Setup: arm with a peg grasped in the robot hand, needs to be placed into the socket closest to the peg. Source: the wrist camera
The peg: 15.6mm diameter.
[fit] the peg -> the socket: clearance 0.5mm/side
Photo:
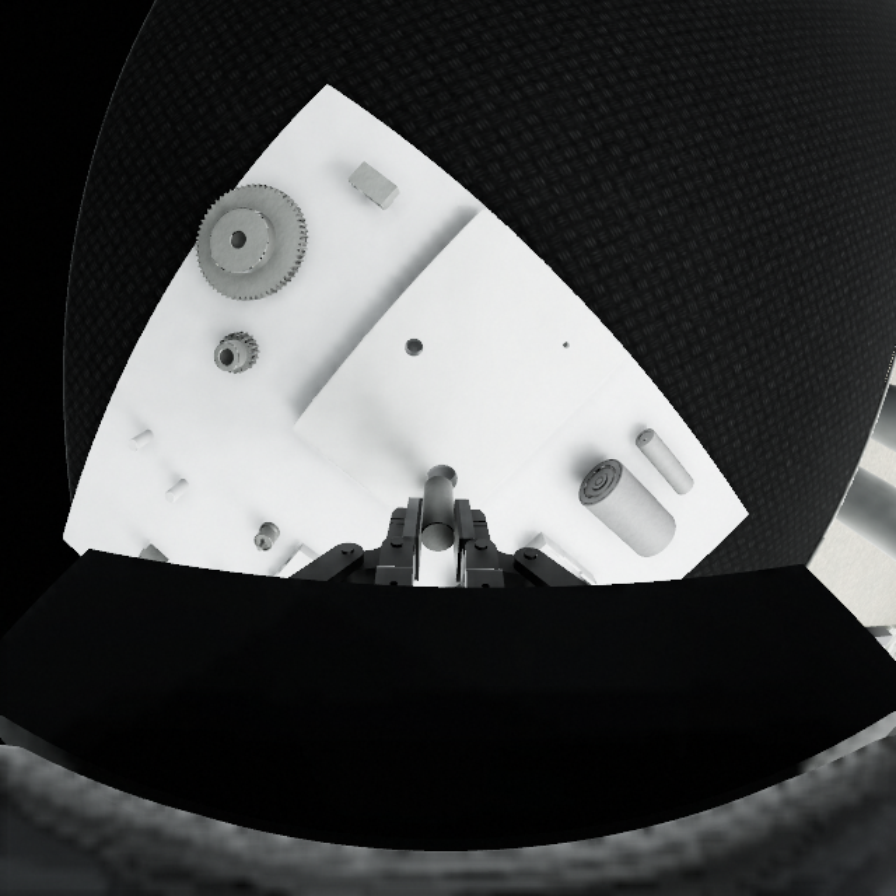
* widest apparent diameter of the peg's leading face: 29 px
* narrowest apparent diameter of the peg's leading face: 26 px
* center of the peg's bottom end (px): [438, 488]
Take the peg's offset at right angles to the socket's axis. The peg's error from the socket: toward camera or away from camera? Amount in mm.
Away from camera, 5 mm.
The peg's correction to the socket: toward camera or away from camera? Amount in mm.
Toward camera, 5 mm.
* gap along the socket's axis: 1 mm
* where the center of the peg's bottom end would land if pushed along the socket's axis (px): [438, 487]
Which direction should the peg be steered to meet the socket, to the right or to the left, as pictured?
It should be steered to the right.
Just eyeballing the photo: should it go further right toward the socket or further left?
It should go further right.
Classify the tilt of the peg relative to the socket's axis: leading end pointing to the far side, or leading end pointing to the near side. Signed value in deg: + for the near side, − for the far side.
1
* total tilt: 1 degree
